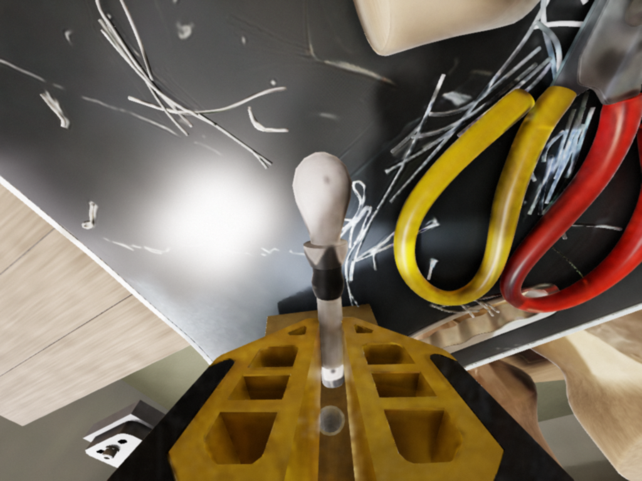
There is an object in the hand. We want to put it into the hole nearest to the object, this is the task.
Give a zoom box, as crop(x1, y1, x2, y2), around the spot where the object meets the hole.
crop(230, 280, 410, 460)
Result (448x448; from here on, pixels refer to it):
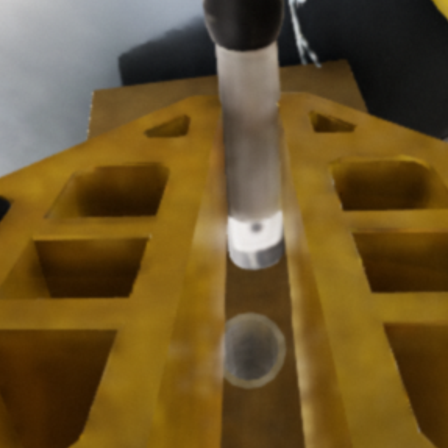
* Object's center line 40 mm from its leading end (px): (246, 25)
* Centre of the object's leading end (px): (257, 258)
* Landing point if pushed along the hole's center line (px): (262, 329)
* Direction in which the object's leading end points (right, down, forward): [0.05, 0.96, 0.28]
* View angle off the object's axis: 43.0 degrees
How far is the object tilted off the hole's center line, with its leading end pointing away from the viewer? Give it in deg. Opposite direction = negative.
-10.9
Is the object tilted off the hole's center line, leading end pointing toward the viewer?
Yes
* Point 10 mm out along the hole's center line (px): (246, 314)
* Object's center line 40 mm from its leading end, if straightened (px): (244, 60)
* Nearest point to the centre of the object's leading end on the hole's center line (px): (243, 278)
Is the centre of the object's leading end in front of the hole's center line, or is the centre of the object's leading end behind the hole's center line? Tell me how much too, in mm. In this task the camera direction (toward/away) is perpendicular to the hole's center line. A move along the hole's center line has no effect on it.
Behind, 2.8 mm
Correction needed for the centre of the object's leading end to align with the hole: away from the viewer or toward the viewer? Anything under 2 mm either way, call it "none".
Toward
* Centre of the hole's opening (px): (249, 348)
